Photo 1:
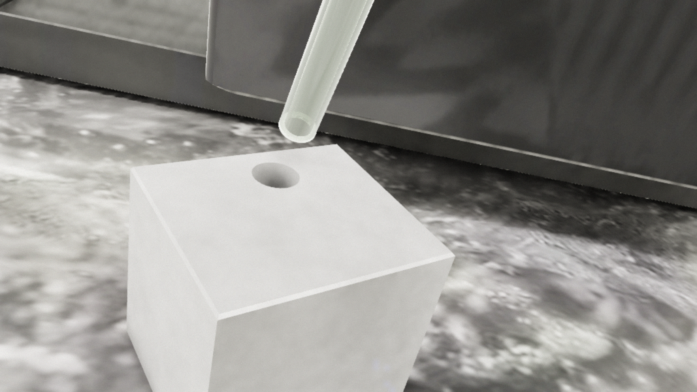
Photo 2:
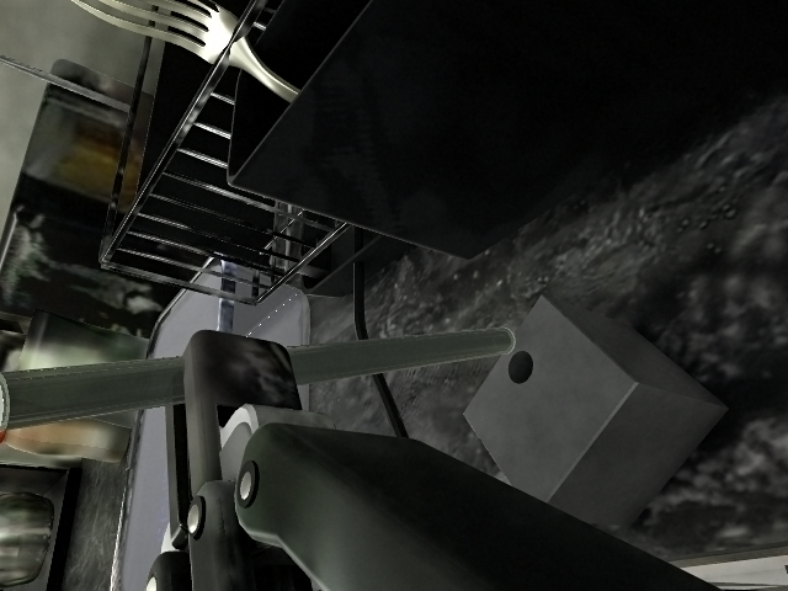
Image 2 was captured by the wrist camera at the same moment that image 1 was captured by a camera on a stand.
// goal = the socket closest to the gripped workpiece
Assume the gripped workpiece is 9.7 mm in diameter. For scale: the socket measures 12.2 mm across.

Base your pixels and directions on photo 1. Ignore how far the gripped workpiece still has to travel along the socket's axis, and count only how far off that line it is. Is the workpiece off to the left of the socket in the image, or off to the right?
It's off to the right.
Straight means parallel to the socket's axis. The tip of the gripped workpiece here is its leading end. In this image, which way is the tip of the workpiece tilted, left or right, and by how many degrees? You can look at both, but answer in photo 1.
Left, 8 degrees
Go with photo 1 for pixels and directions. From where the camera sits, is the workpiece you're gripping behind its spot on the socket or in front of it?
Behind
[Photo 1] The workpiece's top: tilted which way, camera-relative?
Toward the camera.
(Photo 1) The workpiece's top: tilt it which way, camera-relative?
Away from the camera.
